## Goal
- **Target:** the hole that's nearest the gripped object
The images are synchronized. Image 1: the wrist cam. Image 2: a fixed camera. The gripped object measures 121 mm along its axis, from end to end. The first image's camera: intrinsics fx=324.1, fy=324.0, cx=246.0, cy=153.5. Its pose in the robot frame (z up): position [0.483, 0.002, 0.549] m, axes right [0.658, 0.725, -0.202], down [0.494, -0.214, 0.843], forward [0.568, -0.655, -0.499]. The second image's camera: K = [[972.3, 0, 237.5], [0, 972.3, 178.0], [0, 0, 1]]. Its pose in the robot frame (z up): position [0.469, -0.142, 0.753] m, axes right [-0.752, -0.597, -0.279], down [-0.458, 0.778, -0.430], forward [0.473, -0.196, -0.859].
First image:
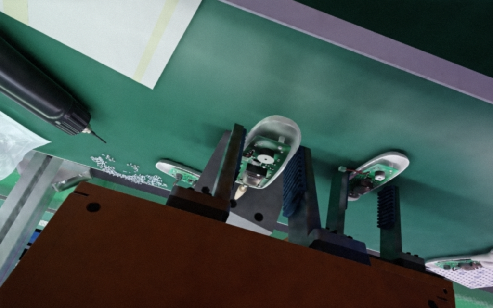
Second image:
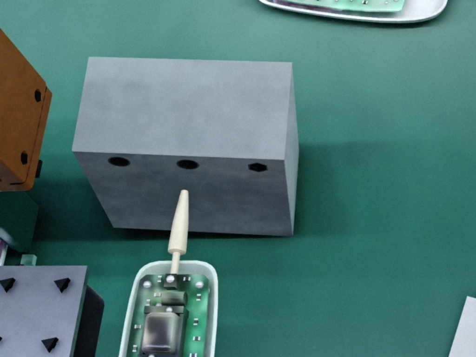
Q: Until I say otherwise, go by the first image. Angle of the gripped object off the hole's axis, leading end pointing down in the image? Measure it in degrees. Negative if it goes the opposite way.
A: 0
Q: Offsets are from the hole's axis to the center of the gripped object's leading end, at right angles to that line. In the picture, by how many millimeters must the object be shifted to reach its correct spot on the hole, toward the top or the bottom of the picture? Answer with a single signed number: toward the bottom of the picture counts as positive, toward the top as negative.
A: +1.7 mm
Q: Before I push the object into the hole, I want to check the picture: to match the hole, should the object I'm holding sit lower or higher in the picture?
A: lower
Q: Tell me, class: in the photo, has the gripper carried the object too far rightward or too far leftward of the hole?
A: It has carried it too far rightward.
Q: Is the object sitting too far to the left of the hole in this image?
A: No
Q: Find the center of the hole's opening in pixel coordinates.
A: (232, 203)
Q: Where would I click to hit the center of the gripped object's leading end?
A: (235, 198)
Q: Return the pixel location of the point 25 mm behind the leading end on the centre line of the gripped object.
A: (242, 188)
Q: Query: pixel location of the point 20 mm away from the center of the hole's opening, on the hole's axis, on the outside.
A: (237, 196)
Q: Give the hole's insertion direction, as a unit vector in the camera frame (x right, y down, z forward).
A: [-0.25, 0.45, 0.86]
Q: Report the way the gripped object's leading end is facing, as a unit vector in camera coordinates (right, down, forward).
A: [-0.25, 0.45, 0.86]
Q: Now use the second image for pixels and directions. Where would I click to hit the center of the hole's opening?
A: (187, 164)
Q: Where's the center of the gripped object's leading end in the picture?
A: (184, 191)
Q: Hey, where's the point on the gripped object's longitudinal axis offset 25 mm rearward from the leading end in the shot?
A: (176, 253)
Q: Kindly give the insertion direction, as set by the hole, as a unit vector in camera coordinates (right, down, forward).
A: [0.09, -0.90, 0.42]
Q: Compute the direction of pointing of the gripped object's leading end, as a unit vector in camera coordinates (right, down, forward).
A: [0.10, -0.90, 0.42]
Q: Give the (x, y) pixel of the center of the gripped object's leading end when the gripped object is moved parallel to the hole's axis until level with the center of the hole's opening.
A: (187, 166)
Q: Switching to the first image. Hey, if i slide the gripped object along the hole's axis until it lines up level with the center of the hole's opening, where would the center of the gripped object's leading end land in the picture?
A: (233, 202)
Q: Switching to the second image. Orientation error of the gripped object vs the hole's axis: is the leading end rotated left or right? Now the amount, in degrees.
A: 0 degrees
